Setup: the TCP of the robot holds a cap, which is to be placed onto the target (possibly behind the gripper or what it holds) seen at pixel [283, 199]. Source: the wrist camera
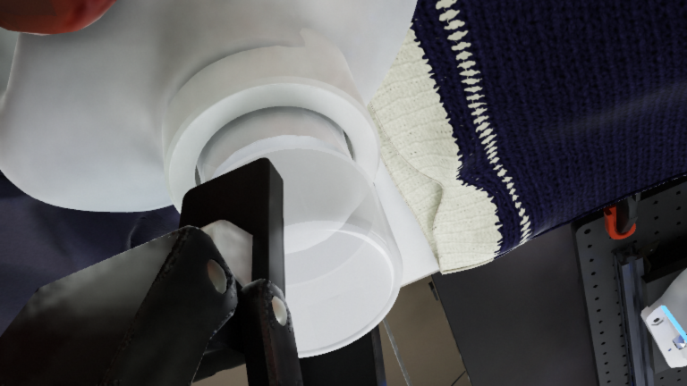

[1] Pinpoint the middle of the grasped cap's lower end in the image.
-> [288, 221]
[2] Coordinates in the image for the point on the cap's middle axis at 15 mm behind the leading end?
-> [299, 261]
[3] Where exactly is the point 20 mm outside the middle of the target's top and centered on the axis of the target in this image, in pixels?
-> [297, 253]
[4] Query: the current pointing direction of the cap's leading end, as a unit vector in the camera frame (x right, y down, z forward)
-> [-0.22, -0.59, 0.77]
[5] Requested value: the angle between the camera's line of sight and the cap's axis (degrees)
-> 40°
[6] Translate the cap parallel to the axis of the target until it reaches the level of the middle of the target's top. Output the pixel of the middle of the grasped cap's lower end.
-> [283, 200]
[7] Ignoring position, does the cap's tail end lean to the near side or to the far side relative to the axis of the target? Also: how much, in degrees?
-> Near side, 3°
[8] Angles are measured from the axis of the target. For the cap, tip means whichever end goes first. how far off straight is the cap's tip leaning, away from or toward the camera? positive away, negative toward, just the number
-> +3°
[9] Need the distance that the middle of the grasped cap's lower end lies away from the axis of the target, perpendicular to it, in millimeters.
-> 0 mm
